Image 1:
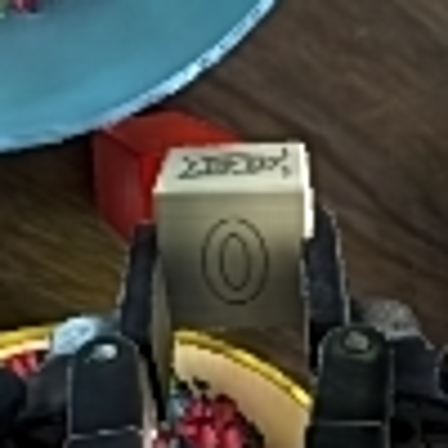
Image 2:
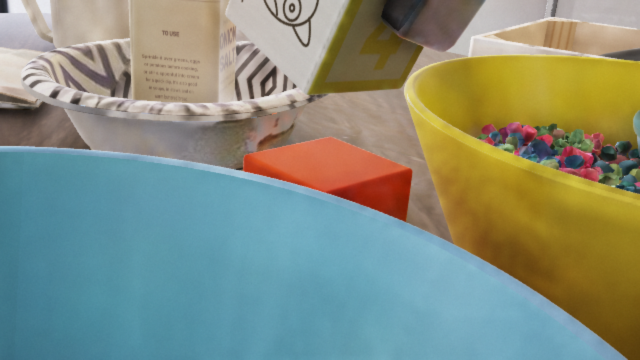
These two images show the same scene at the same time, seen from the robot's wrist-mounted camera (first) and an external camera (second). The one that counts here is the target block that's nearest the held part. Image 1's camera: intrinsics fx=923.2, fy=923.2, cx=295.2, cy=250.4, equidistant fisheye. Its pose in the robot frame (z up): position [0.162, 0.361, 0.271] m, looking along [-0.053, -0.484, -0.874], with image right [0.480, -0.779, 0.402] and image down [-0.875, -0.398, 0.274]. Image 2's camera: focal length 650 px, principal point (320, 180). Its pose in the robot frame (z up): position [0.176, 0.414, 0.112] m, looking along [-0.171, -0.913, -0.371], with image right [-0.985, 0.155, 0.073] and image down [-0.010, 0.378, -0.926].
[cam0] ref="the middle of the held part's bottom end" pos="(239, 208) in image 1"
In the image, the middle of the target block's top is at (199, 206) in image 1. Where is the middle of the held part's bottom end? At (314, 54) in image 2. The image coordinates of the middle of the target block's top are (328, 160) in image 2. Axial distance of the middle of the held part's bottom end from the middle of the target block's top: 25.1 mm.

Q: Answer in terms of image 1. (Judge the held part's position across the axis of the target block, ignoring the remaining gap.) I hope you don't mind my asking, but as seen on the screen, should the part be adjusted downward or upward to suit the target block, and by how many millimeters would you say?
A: Downward, 5.4 mm

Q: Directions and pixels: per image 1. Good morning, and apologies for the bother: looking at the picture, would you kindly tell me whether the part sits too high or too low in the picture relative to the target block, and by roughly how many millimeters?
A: Too high, by 5.4 mm

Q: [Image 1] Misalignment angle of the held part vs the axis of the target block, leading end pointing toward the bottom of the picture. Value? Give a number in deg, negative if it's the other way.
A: -6

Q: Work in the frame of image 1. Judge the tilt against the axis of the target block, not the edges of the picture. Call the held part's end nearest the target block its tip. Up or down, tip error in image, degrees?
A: Up 6°

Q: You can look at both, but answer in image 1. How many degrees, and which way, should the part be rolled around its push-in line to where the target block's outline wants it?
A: 2° clockwise.

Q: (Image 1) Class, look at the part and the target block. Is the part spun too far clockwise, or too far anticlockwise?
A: anticlockwise

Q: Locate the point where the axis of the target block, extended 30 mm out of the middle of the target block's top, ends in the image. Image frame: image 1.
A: (241, 238)

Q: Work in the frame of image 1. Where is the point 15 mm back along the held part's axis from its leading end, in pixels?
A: (237, 233)

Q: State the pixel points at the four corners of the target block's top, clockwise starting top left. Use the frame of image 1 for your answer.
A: (138, 156), (251, 142), (255, 253), (147, 270)

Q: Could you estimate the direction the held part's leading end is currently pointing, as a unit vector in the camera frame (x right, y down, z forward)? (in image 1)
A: [-0.03, -0.39, 0.92]

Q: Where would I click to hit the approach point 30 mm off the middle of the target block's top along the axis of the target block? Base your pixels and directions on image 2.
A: (339, 30)

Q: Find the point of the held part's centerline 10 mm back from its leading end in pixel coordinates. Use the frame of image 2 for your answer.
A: (332, 12)

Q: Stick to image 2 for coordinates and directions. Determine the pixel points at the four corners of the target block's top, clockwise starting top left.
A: (241, 153), (331, 134), (415, 168), (324, 194)

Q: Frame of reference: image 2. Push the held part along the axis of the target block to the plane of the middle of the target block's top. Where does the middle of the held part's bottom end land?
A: (306, 163)

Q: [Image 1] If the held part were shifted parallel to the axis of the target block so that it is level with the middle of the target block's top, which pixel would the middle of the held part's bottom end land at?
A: (203, 184)

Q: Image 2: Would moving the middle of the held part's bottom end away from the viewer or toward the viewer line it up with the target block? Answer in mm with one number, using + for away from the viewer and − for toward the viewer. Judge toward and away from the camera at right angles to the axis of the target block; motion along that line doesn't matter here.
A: 2.6

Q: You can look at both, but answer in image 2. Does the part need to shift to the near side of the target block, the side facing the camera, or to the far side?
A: far

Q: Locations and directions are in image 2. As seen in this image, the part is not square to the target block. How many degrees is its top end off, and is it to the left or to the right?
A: 19 degrees, to the right

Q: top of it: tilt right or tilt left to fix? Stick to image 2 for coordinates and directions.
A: left
